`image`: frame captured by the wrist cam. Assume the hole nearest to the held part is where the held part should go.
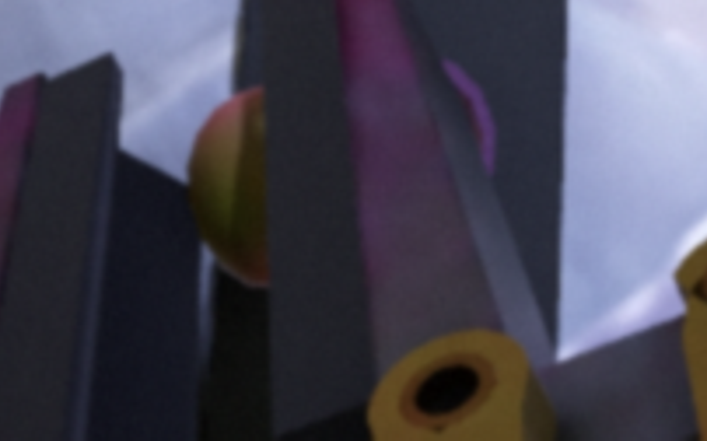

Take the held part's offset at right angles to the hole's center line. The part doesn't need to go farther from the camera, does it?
Yes, it does.
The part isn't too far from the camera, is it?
No, it isn't.
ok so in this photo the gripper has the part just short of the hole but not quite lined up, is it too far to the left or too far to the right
too far to the left
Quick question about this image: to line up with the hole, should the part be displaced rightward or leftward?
It should be displaced rightward.
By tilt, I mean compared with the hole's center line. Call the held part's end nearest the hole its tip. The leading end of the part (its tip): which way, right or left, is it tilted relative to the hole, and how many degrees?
Right, 4.7°
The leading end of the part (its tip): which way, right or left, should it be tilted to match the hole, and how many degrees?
Left, 4.7°
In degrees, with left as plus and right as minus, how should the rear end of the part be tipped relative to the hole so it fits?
-4.7°
